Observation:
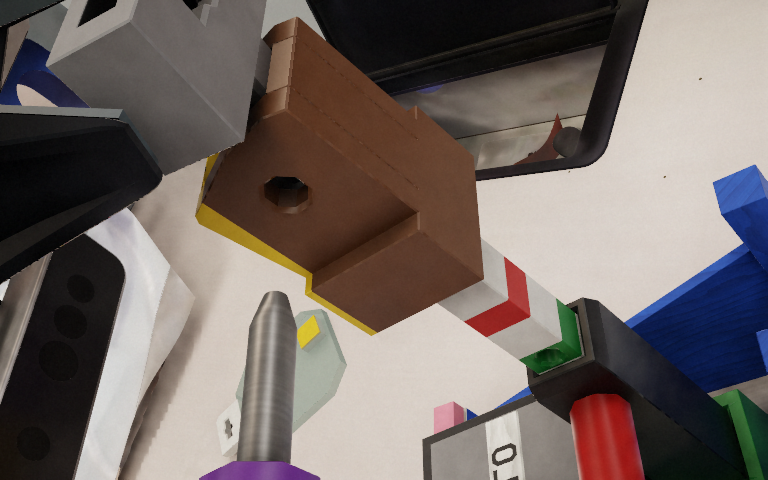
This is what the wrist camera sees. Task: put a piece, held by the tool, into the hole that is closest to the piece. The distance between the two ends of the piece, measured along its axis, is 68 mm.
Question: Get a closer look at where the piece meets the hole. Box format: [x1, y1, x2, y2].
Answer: [60, 10, 500, 450]
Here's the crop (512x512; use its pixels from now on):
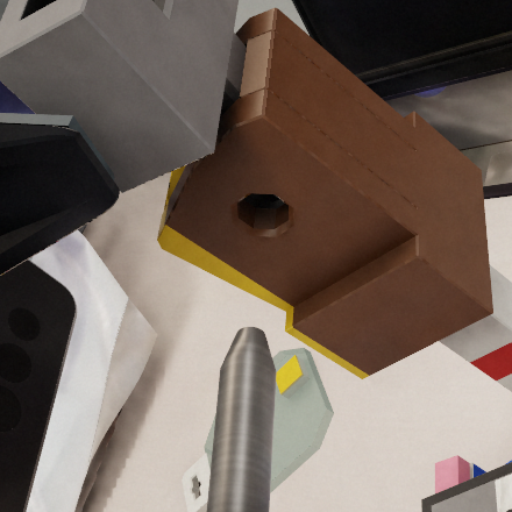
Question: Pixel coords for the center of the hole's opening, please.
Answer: (262, 215)
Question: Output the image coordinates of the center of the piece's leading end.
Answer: (251, 333)
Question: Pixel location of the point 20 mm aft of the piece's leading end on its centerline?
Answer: (240, 472)
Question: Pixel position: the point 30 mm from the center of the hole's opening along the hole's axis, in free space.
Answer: (244, 389)
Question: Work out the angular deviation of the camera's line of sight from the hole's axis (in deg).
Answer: 47.2°
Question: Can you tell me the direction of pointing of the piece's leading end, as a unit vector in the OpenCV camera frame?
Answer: [-0.02, -0.76, 0.65]
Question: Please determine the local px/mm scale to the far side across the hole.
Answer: 4.7
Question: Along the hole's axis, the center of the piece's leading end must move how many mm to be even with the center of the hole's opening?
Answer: 22.6 mm
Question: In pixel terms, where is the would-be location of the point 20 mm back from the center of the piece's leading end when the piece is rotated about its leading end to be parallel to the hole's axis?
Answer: (236, 472)
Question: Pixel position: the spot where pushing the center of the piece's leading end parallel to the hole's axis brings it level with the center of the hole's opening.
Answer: (264, 206)
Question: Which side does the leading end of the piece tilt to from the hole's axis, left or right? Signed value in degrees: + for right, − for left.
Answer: -1.5
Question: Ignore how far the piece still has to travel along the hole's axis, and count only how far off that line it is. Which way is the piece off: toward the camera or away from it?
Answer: Toward the camera, 1.9 mm.
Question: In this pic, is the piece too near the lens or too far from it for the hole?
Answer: Too near
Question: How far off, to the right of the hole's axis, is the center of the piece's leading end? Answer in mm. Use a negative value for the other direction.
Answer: +0.1
